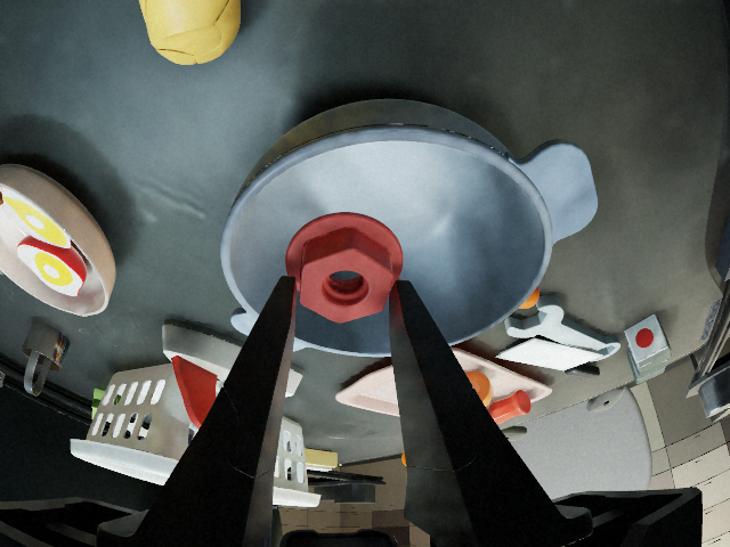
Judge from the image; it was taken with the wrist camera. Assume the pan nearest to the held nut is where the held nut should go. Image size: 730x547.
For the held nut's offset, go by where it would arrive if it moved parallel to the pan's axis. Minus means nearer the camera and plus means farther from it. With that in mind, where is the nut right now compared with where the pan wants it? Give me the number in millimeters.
-21.6 mm
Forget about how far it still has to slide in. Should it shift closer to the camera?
No
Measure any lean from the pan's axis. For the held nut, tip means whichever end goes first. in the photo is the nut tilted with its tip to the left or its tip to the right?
left
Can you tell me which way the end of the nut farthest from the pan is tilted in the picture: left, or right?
Right
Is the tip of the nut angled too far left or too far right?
Too far left
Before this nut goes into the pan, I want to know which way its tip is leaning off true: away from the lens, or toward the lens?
Away from the lens
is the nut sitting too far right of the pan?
no
